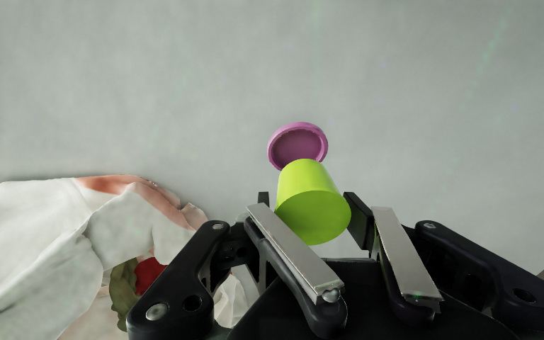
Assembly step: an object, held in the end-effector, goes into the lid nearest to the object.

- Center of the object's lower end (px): (303, 178)
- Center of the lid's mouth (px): (297, 151)
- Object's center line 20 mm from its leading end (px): (307, 193)
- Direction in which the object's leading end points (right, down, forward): [-0.04, -0.51, 0.86]
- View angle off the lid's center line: 34.3 degrees
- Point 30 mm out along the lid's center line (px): (301, 174)
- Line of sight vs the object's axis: 34.3 degrees
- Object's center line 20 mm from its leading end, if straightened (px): (306, 196)
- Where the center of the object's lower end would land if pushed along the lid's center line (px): (299, 160)
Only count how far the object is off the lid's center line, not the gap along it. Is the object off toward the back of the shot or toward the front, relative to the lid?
Toward the back
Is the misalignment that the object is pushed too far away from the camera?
Yes
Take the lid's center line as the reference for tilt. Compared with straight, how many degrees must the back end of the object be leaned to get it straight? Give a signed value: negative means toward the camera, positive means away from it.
+6.5°
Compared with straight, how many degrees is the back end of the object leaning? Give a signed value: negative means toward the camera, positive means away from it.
-6.5°
